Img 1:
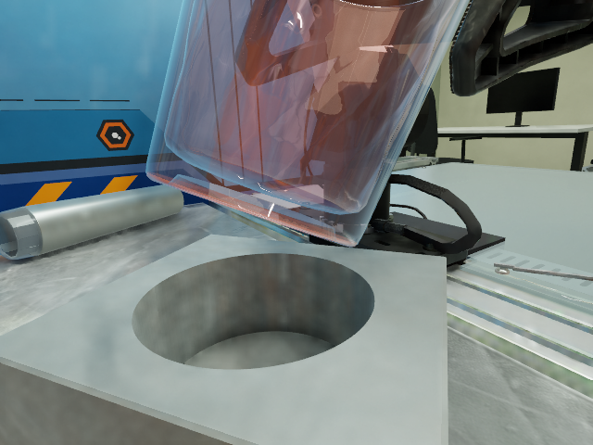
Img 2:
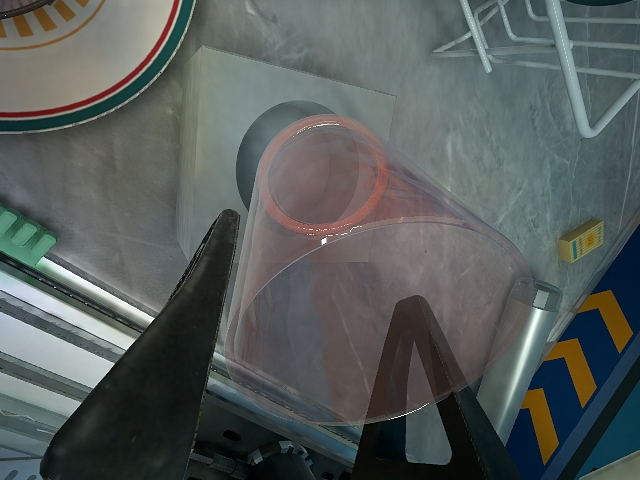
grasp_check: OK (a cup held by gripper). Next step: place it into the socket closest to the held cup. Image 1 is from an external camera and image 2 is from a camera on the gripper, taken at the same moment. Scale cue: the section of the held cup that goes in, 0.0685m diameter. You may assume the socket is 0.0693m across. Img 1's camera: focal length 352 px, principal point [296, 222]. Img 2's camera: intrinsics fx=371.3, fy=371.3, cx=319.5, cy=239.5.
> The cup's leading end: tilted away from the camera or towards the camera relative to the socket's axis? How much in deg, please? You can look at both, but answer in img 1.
Towards, 14°
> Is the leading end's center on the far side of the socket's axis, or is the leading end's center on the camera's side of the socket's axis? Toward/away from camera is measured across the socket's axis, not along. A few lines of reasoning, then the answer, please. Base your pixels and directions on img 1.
Img 1: leading end at [253, 215], socket at [257, 293]
Img 2: leading end at [323, 179], socket at [302, 171]
Let g be the gap along the axis, d the offset away from img 1's camera, and s the offset to the right in img 1
s ≈ 0.6 mm
In img 1 it looks 22.0 mm out along the axis: 0.9 g + 0.44 d = 22.0
In img 2 it looks 1.0 mm across the axis (down is positive): 0.81 d + 0.58 s = 1.0
Solving: g = 24.1 mm, d = 0.8 mm
Final answer: Far side
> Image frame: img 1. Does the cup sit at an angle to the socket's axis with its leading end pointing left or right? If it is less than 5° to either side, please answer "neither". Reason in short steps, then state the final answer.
Leading end at [253, 215]
50 mm back along its center line: [309, 51]
If it were straight, that would be at [240, 20]
The difference has a component of 70.8 px right
At about 3.69 px/mm, that's 70.8 / 3.69 = 19.2 mm
Its tail end leans asin(19.2 / 50) = 23° that way, so its leading end points left
Final answer: Left
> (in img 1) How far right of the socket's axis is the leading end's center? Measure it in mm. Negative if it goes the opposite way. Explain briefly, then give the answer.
Leading end at [253, 215], socket at [257, 293]
Gap along the axis ≈ 24.1 mm
Pushed straight in, it lands at [259, 291]
Its miss has a component of 1.9 px right
Scale that way ≈ 3.33 px/mm
Offset = 1.9 / 3.33 = 0.6 mm
Final answer: 0.6
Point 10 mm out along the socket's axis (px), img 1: [255, 262]
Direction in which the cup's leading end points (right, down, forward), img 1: [-0.32, 0.95, -0.03]
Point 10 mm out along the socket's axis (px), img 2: [310, 173]
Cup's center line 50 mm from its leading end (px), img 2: [347, 244]
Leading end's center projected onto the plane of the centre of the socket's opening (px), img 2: [302, 173]
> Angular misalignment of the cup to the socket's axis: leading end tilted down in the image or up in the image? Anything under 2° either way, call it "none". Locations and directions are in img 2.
Up
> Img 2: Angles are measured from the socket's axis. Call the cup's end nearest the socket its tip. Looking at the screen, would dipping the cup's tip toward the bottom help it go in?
Yes
